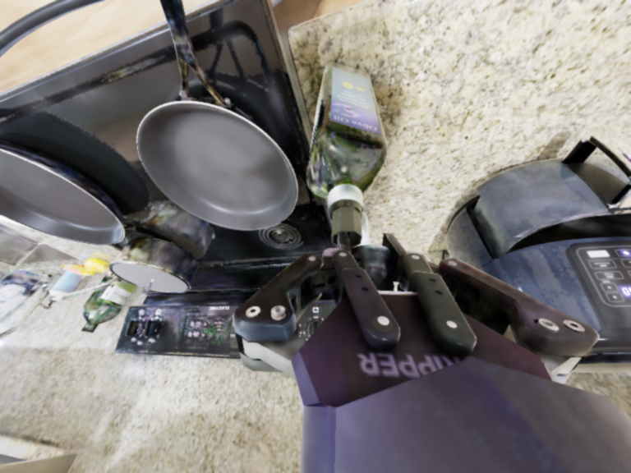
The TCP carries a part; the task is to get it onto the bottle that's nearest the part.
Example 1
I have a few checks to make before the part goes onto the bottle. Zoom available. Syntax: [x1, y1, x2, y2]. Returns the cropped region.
[280, 200, 420, 340]
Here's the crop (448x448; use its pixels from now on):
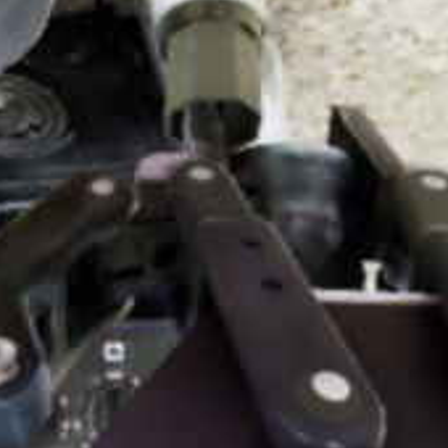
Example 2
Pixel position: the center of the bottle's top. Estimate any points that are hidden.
[212, 126]
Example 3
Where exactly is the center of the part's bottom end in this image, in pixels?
[281, 168]
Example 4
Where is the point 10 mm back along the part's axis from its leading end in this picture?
[284, 209]
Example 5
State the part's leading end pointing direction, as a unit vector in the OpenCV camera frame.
[0.04, -0.90, 0.43]
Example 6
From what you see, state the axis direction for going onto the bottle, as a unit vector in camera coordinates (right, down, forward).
[0.07, -0.80, 0.60]
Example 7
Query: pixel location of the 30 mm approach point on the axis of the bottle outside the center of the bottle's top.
[214, 234]
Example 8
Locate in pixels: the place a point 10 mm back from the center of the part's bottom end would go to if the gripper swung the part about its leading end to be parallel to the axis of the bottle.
[285, 206]
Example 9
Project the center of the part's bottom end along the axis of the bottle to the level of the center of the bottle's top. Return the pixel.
[276, 116]
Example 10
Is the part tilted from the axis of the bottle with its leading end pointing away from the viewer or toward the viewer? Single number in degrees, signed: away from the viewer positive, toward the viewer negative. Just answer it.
-12
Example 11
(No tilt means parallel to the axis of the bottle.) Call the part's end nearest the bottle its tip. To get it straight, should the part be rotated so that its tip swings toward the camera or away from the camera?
Away from the camera
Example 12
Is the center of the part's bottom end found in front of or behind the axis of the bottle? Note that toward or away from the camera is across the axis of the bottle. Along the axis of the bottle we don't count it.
in front
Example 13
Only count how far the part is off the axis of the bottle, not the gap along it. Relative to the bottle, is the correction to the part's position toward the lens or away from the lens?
Away from the lens
